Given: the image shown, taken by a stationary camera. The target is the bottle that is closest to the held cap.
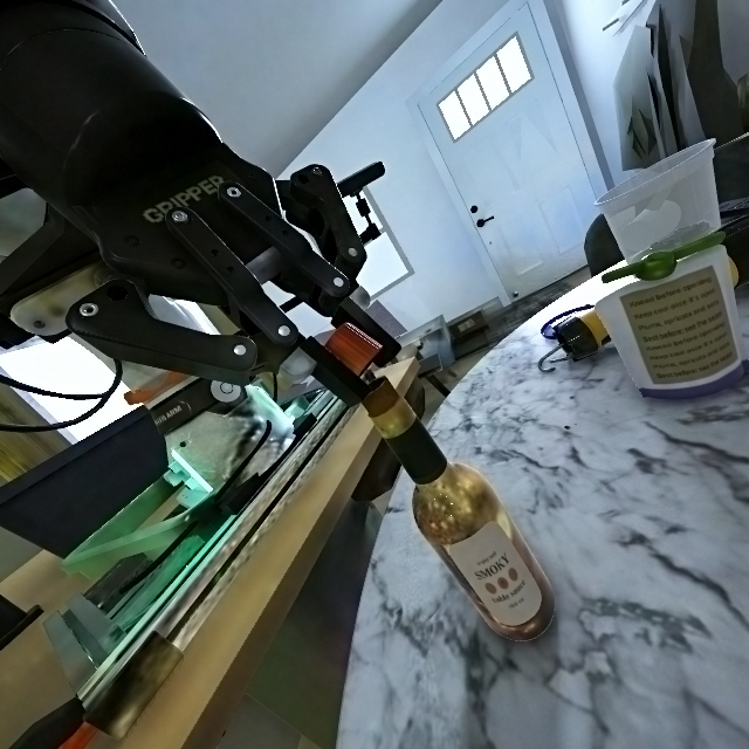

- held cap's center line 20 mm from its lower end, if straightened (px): [344, 330]
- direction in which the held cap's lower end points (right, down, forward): [0.78, 0.63, -0.03]
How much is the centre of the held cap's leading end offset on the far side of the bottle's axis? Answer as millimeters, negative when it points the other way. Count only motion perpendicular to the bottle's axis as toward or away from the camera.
-4.0
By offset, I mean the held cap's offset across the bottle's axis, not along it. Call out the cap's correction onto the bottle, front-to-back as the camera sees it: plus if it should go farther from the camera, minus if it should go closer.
+4.0 mm
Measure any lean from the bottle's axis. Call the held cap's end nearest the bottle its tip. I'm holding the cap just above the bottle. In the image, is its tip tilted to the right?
Yes
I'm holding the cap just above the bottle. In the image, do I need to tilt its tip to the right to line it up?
No
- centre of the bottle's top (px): [371, 386]
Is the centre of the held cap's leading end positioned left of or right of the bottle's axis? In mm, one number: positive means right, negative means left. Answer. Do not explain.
4.5
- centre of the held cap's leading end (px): [368, 365]
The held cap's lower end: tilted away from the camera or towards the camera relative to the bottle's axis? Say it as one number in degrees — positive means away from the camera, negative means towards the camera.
-17
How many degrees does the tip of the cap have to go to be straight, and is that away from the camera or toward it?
17°, away from the camera
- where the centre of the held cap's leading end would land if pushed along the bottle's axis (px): [380, 383]
